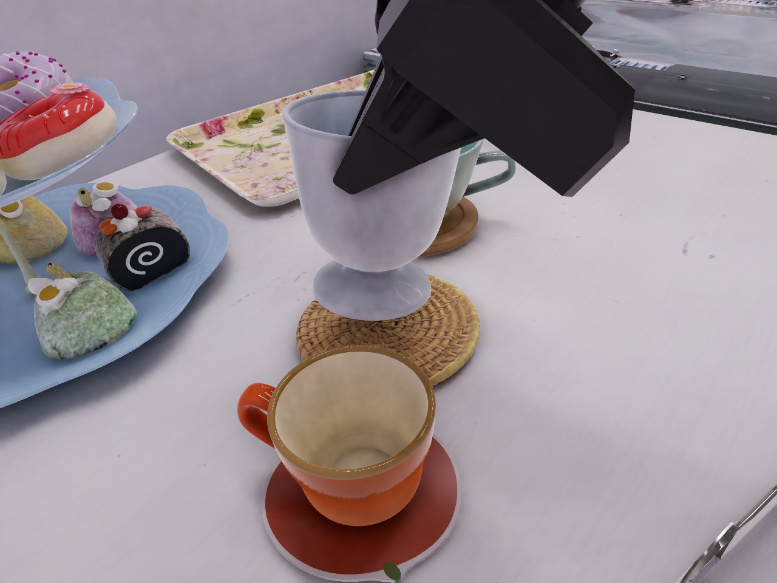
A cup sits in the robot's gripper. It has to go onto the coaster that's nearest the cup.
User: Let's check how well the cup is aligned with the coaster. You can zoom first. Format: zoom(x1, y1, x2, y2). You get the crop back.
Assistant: zoom(180, 170, 520, 510)
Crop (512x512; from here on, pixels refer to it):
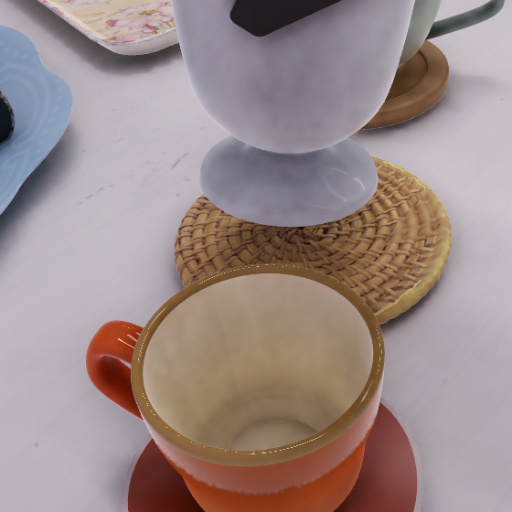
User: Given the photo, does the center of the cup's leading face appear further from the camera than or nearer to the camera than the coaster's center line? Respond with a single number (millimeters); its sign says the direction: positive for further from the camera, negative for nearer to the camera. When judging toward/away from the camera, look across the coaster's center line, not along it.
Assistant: -6.3
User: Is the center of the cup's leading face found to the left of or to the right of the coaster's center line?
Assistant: left
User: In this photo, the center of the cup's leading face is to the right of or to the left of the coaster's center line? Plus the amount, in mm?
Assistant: left, 6.8 mm
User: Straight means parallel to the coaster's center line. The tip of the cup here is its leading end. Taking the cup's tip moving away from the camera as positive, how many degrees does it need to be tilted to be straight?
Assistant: 4°
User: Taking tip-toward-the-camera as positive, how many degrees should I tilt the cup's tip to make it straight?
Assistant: -4 degrees
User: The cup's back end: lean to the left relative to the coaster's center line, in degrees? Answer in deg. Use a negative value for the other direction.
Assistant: -6
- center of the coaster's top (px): [312, 227]
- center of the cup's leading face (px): [288, 175]
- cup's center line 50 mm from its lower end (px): [291, 48]
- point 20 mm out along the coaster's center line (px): [308, 187]
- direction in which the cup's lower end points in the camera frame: [-0.03, 0.84, 0.54]
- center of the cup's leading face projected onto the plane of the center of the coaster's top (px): [295, 239]
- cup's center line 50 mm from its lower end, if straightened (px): [275, 54]
